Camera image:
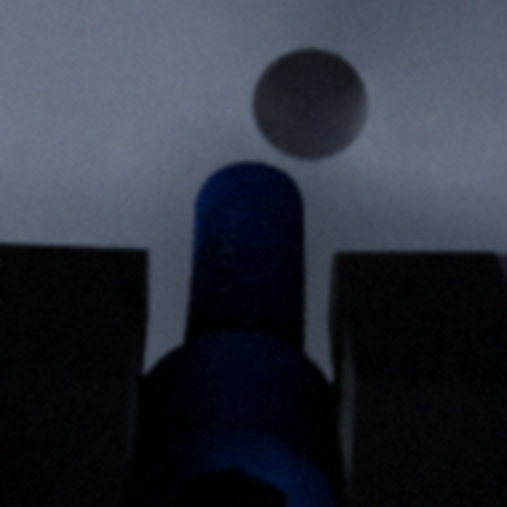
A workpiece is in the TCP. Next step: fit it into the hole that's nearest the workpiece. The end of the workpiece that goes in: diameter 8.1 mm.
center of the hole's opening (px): (310, 104)
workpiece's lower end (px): (249, 201)
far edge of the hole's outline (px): (306, 159)
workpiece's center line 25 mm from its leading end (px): (234, 474)
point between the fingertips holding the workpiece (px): (237, 345)
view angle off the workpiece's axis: 37°
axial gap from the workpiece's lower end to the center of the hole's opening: 11.1 mm
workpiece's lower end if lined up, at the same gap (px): (309, 155)
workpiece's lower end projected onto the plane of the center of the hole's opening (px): (257, 146)
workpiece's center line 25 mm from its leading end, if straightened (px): (225, 378)
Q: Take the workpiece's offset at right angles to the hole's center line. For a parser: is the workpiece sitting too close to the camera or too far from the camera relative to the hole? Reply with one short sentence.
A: It is too far from the camera.
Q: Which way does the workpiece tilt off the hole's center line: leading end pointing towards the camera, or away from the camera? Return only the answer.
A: towards
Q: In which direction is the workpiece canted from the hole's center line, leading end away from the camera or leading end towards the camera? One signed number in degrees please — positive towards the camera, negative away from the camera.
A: +14
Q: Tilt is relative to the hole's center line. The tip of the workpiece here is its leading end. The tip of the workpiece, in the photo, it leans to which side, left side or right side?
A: left
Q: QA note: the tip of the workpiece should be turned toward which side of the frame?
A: Right
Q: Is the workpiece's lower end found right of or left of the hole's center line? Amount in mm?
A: left, 4.0 mm
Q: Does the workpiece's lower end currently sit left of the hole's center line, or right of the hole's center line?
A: left
